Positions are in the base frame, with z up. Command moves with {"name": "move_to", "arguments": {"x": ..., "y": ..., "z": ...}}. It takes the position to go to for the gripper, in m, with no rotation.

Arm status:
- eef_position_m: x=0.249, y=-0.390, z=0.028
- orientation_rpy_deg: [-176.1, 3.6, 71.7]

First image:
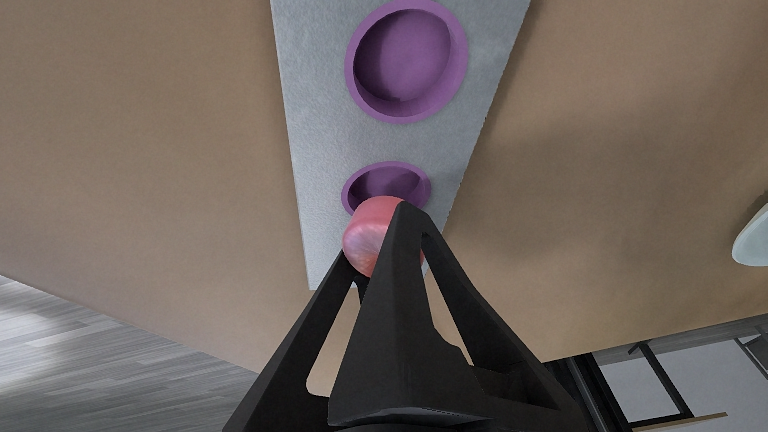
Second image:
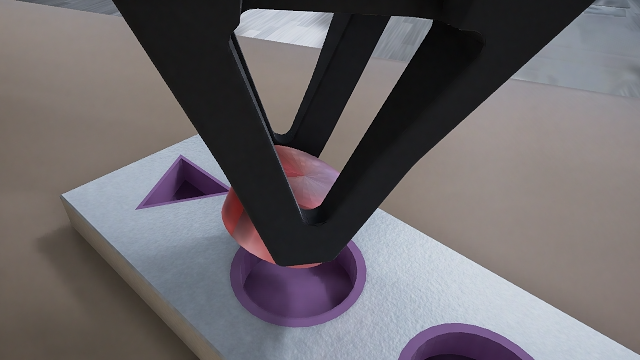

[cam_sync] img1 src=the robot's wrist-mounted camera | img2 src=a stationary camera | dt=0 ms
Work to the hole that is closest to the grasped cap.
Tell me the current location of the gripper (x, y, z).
x=0.249, y=-0.390, z=0.028
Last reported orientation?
[-176.1, 3.6, 71.7]
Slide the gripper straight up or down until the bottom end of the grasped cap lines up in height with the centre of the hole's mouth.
{"name": "move_to", "arguments": {"x": 0.249, "y": -0.390, "z": 0.016}}
